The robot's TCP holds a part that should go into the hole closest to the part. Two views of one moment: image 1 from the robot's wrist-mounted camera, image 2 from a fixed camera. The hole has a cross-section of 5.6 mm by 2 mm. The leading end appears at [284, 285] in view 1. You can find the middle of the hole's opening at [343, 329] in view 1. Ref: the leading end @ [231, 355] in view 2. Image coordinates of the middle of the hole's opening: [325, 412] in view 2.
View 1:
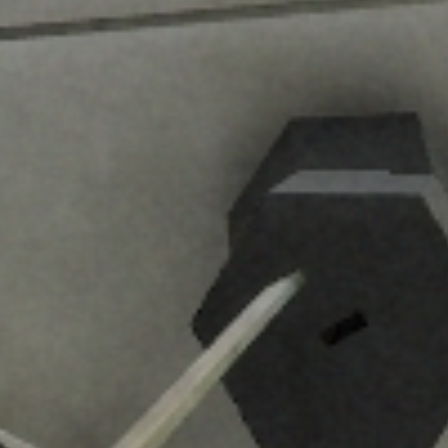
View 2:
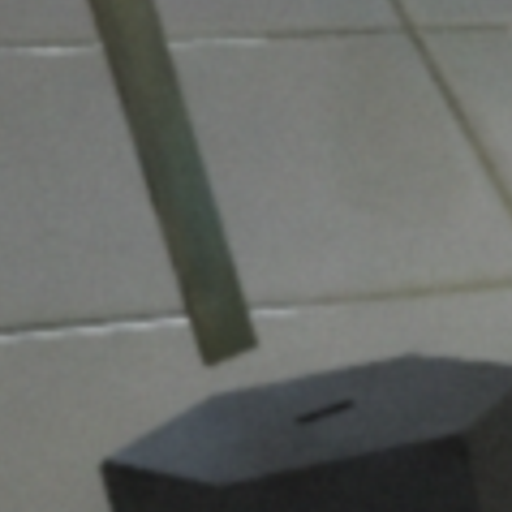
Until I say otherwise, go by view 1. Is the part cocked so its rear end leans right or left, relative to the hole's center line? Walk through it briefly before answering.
Leading end at [284, 285]
50 mm back along its center line: [197, 379]
If it were straight, that would be at [231, 344]
The difference has a component of 34.4 px left
At about 10.81 px/mm, that's 34.4 / 10.81 = 3.2 mm
Its rear end leans asin(3.2 / 50) = 4° that way, so its leading end points right
=> left

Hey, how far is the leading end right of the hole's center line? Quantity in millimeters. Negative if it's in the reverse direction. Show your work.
Leading end at [284, 285], hole at [343, 329]
Gap along the axis ≈ 5.0 mm
Pushed straight in, it lands at [289, 280]
Its miss has a component of 54.4 px left
Scale that way ≈ 8.66 px/mm
Offset = 54.4 / 8.66 = 6.3 mm
=> -6.3

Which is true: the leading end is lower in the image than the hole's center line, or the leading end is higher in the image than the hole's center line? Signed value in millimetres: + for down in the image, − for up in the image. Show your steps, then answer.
Leading end at [284, 285], hole at [343, 329]
Gap along the axis ≈ 5.0 mm
Pushed straight in, it lands at [289, 280]
Its miss has a component of 47.6 px up in the image
Scale that way ≈ 8.66 px/mm
Offset = 47.6 / 8.66 = 5.5 mm
=> -5.5

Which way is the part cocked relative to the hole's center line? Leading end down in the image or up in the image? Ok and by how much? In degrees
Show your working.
Leading end at [284, 285]
50 mm back along its center line: [197, 379]
If it were straight, that would be at [231, 344]
The difference has a component of 36.3 px down in the image
At about 10.91 px/mm, that's 36.3 / 10.91 = 3.3 mm
Its rear end leans asin(3.3 / 50) = 4° that way, so its leading end points up in the image
=> up, 4°

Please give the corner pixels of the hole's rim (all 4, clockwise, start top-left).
[318, 333], [360, 310], [368, 325], [326, 348]

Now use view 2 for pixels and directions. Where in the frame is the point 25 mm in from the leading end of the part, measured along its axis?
[137, 50]

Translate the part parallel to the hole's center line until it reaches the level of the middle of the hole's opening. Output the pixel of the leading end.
[245, 413]
